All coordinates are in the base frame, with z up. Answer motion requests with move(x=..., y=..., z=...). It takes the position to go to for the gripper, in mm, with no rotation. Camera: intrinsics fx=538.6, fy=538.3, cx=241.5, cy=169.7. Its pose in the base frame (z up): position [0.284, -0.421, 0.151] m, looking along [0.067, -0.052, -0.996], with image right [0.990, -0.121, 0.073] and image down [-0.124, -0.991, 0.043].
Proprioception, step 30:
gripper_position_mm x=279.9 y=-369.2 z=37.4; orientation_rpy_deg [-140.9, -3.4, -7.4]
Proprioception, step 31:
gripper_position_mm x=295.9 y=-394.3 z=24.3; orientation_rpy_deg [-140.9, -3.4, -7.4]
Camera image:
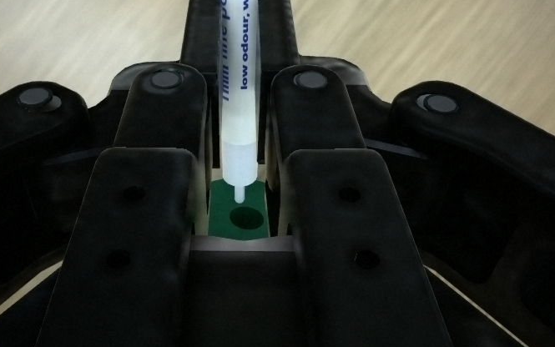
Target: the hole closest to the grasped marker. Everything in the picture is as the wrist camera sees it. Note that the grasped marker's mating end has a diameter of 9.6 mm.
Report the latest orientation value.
[-140.9, -3.4, -7.4]

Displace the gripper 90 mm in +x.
move(x=385.9, y=-394.3, z=24.3)

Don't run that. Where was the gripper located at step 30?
x=279.9 y=-369.2 z=37.4
